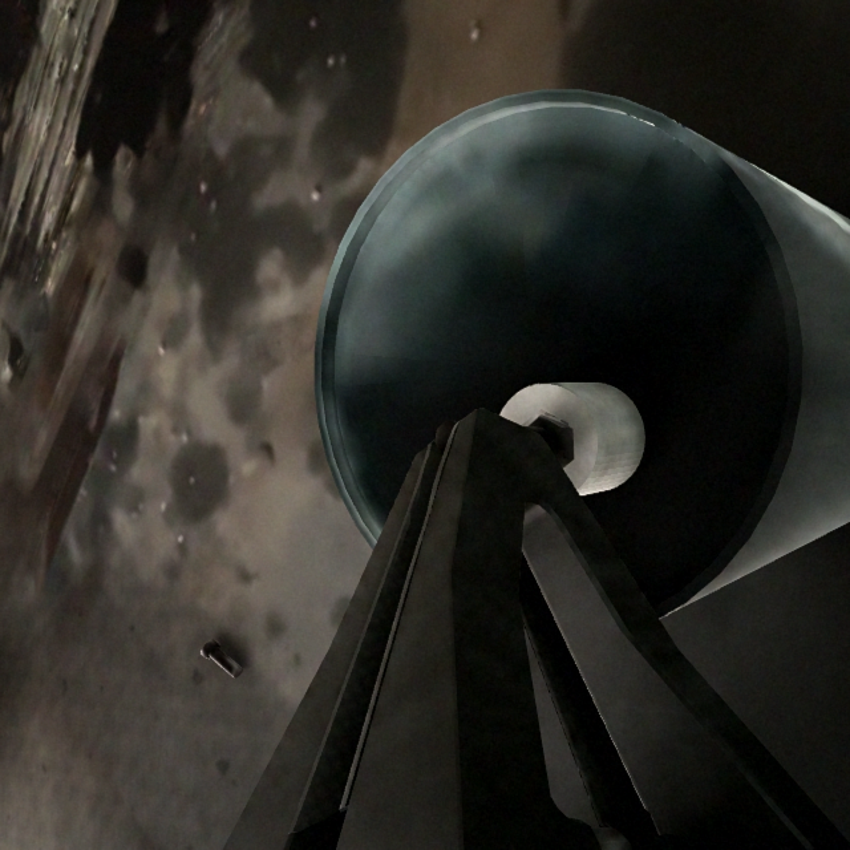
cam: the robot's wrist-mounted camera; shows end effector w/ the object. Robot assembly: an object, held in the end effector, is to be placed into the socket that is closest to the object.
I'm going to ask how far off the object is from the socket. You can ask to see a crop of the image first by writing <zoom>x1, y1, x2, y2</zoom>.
<zoom>420, 300, 640, 520</zoom>
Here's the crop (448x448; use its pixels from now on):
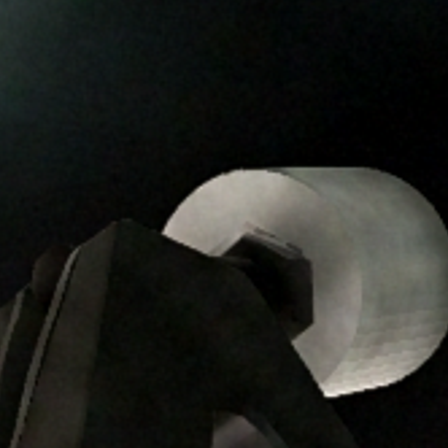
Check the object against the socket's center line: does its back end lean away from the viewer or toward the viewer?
away
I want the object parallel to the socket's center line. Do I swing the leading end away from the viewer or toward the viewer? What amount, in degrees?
away, 10°
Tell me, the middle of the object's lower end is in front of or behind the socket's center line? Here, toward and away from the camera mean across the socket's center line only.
in front
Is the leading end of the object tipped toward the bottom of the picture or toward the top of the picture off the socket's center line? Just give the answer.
down
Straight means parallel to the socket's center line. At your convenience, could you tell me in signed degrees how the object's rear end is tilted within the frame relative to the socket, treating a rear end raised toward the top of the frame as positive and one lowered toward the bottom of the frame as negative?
+6°
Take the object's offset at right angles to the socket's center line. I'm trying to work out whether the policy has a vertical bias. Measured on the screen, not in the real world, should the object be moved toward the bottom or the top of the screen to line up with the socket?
Top
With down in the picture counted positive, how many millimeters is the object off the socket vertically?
1 mm
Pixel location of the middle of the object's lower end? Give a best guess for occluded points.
[275, 296]
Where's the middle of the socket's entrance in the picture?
[253, 288]
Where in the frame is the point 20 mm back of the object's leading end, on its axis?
[94, 288]
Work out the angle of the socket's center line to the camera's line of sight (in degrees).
29°
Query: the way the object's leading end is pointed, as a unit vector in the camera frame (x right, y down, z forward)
[0.72, 0.04, 0.70]
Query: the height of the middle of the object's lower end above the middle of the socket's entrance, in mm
2 mm
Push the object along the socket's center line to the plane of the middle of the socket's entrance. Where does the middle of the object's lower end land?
[286, 294]
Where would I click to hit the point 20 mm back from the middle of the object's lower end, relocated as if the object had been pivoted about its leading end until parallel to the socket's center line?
[136, 312]
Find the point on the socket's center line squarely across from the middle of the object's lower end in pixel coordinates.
[243, 290]
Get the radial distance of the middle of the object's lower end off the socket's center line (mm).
3 mm
